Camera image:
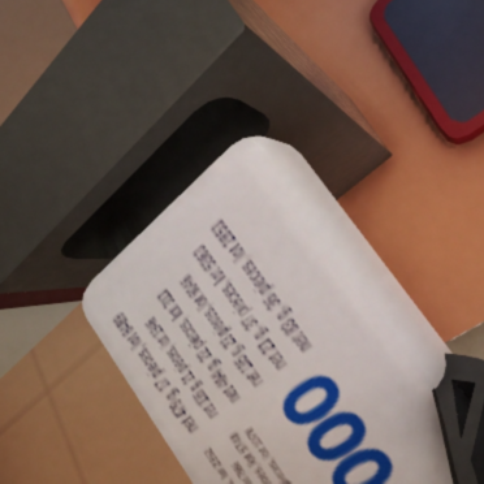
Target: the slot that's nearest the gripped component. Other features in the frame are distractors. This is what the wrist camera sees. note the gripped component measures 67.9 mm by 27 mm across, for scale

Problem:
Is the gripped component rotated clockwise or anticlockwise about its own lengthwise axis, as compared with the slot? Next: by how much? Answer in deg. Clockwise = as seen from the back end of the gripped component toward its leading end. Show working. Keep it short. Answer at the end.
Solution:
Across its leading end, its midline runs from [108, 281] to [262, 135]
Matched to the slot, that would run from [108, 281] to [261, 135]
So it's rolled about 0°
So: 0°
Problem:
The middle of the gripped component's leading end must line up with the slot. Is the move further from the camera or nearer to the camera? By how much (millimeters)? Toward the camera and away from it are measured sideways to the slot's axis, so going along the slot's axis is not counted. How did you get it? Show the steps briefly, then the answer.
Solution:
Leading end at [179, 214], slot at [167, 189]
Gap along the axis ≈ 12.7 mm
Pushed straight in, it lands at [158, 176]
Its miss has a component of 15.8 px nearer to the camera
Scale that way ≈ 2.0 px/mm
Offset = 15.8 / 2.0 = 7.9 mm
So: 7.9 mm further
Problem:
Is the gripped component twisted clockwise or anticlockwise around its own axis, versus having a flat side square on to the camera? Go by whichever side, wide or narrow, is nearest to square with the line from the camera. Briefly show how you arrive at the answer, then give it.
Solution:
Across its leading end, its midline runs from [108, 281] to [262, 135]
Square to the camera, that would run from [65, 283] to [276, 154]
So it's rolled about 32° anticlockwise
So: Anticlockwise
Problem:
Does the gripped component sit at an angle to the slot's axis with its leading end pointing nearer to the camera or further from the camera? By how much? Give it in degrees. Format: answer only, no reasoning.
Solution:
7° nearer
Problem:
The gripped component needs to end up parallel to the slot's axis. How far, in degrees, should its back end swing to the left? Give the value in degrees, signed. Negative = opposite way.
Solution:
6
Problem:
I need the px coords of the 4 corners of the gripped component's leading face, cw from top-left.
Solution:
[76, 288], [241, 128], [279, 141], [134, 275]
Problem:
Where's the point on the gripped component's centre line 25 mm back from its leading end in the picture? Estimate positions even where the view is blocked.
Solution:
[234, 292]
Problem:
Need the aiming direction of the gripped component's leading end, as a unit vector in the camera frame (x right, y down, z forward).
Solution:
[-0.60, -0.79, 0.12]
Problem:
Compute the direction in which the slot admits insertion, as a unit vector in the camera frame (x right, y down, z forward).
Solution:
[-0.53, -0.81, 0.26]
